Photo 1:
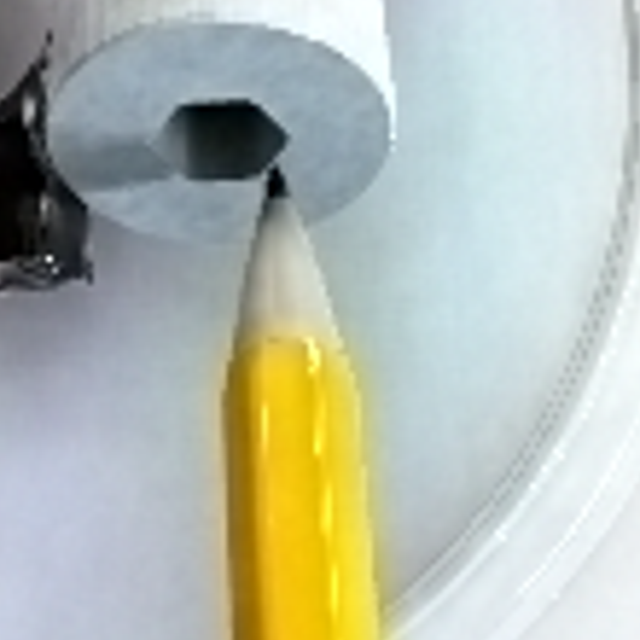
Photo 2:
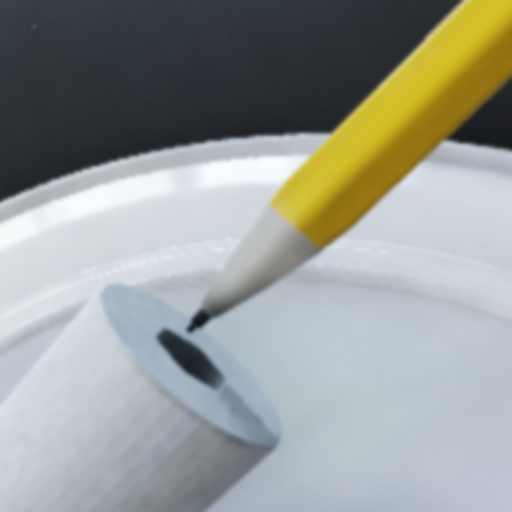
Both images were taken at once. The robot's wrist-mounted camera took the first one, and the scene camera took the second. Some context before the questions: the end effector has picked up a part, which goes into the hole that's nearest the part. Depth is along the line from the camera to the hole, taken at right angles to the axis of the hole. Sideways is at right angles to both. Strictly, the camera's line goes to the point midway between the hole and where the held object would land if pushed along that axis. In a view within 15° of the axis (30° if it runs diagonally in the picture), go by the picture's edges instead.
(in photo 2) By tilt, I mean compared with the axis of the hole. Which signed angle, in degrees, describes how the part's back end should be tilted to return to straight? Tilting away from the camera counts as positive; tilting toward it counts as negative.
-5.0°
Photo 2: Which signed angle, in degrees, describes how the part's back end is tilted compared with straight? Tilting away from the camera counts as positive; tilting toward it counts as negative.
+5.0°
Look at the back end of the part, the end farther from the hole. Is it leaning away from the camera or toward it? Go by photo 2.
Away
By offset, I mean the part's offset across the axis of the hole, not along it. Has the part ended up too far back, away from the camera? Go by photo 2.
Yes
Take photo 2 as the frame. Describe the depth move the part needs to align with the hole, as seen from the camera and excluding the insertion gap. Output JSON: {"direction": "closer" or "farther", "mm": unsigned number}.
{"direction": "closer", "mm": 3.1}
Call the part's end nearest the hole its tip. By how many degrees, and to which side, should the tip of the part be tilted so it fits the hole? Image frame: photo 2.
2.4° to the right
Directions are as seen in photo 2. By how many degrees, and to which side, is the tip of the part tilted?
2.4° to the left
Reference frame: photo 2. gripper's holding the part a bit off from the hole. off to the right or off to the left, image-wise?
to the left
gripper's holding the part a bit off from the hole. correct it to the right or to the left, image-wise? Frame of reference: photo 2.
to the right
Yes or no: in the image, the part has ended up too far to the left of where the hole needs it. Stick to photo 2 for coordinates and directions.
Yes
